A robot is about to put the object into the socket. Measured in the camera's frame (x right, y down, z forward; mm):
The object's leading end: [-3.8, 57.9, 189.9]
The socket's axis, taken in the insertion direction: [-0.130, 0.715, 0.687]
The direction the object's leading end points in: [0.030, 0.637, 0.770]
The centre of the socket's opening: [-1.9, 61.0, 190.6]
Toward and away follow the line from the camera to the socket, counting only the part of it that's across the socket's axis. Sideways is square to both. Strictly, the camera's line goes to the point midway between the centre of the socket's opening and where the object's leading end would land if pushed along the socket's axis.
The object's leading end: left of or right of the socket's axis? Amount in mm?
Left, 2 mm
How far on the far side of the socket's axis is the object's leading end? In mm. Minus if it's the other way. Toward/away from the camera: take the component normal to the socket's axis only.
1
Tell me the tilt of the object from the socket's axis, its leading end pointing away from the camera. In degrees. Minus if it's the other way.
8.3
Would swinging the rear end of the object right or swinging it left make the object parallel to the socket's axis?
Right
